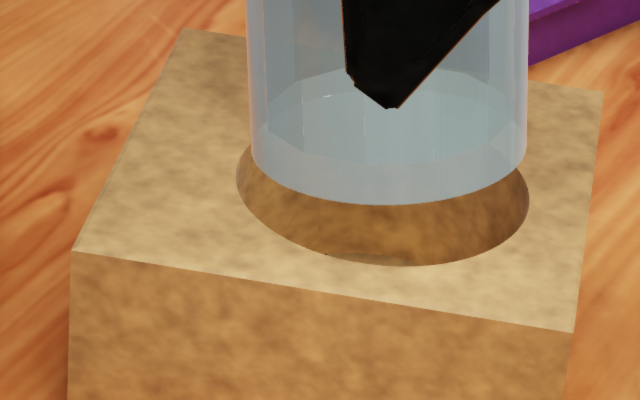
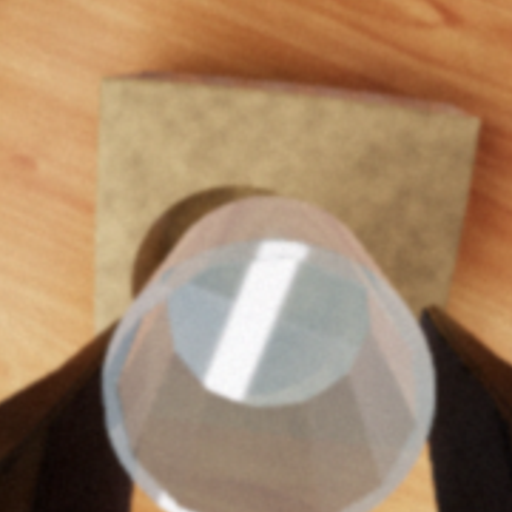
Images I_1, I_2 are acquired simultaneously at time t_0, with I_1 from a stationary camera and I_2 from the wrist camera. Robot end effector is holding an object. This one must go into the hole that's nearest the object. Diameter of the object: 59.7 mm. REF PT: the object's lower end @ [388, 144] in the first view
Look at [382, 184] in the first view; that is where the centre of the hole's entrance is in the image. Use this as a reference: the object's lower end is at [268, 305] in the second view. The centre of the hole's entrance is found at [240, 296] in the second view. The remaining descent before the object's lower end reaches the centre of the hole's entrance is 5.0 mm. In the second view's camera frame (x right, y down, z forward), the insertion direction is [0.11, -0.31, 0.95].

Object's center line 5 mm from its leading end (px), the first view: [388, 123]
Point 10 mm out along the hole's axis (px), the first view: [387, 144]
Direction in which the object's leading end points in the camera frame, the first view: [0.03, 0.90, 0.44]
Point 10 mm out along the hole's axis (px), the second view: [235, 310]
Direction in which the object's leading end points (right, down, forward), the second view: [0.02, -0.20, 0.98]
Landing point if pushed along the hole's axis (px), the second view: [270, 298]
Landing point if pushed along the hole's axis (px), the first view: [386, 164]
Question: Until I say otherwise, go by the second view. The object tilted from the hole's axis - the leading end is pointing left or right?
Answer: Left
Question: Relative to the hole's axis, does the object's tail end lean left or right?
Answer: Right
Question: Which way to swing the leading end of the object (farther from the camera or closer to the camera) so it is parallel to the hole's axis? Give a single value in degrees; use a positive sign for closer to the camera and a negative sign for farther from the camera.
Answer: 8
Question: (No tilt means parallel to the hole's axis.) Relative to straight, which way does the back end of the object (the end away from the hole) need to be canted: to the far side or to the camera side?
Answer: Far side
